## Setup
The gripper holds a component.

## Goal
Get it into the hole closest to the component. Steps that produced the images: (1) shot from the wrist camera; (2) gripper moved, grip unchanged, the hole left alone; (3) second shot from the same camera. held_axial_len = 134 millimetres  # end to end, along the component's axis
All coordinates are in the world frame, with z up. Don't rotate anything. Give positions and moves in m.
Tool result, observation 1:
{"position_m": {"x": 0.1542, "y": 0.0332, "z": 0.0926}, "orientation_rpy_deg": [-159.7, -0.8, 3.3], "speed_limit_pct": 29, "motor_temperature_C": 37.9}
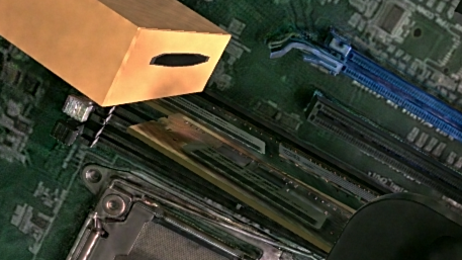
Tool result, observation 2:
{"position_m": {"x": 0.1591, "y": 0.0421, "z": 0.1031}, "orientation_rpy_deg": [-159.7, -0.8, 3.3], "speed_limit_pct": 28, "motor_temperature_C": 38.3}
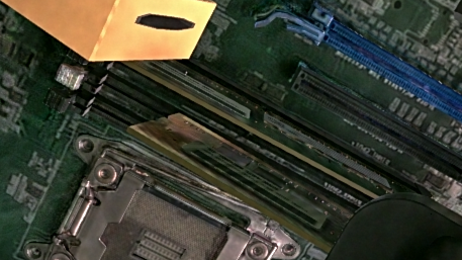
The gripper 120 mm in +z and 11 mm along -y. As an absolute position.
{"x": 0.1591, "y": 0.0311, "z": 0.2231}
